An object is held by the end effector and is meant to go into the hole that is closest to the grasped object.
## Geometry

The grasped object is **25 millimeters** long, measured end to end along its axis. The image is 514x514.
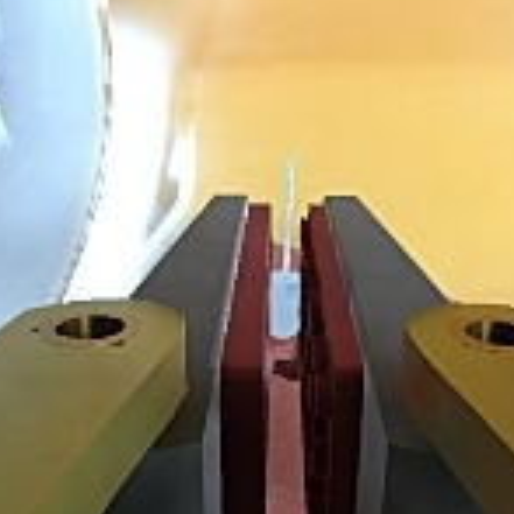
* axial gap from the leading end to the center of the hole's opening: 11 mm
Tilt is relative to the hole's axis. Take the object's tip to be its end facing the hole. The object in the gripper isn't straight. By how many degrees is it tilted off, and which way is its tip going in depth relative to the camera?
24°, tip toward the camera
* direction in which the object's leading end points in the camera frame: [-0.03, 0.92, 0.39]
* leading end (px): (282, 337)
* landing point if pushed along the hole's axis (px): (278, 391)
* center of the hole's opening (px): (293, 361)
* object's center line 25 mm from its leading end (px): (290, 152)
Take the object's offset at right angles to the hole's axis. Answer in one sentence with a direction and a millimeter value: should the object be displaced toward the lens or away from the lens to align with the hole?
It should be displaced 6 mm away from the lens.
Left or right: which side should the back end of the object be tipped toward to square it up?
Right
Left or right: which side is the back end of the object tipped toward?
Left
